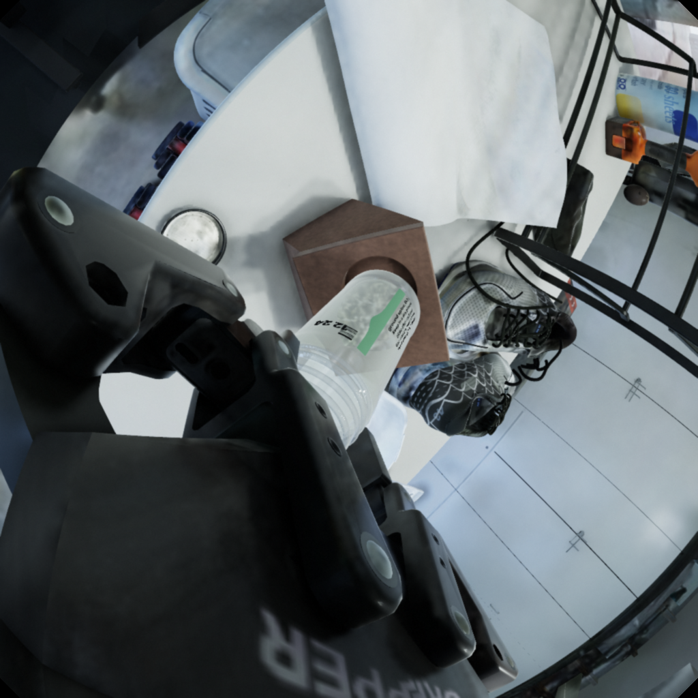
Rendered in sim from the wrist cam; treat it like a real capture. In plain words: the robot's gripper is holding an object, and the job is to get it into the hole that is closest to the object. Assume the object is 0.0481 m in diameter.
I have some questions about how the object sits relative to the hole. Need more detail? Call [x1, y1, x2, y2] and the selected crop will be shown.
[220, 170, 460, 410]
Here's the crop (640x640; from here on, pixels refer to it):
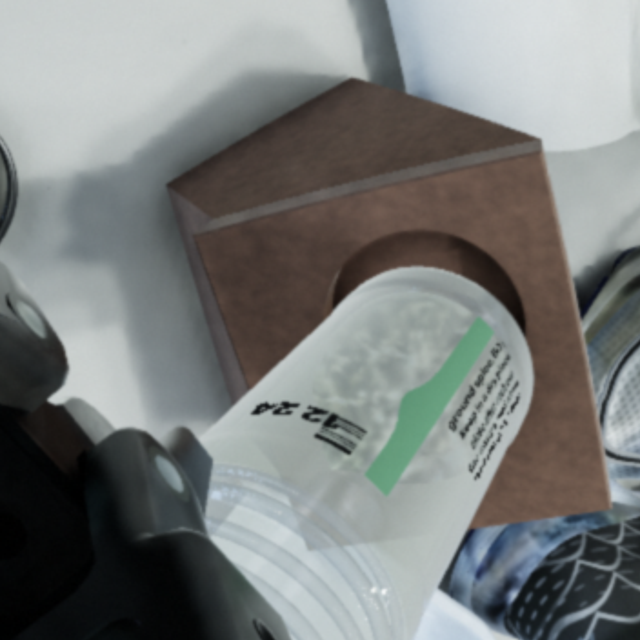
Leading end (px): x=431, y=365
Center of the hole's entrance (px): x=423, y=328
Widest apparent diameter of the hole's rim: 203 px
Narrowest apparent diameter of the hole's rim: 186 px
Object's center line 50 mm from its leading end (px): x=343, y=482
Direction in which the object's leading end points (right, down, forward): [0.39, -0.52, 0.76]
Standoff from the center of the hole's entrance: 18 mm
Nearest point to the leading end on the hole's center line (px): x=413, y=357
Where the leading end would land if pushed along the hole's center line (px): x=439, y=335

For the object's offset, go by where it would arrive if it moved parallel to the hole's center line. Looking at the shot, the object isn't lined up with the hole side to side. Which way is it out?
Right

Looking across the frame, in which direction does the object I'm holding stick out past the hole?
To the right.

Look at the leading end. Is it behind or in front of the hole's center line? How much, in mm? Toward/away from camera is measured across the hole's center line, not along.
Behind, 1 mm

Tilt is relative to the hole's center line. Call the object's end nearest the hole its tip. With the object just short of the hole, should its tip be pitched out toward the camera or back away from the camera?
Back away from the camera

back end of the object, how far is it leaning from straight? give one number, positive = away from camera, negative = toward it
+5.4°
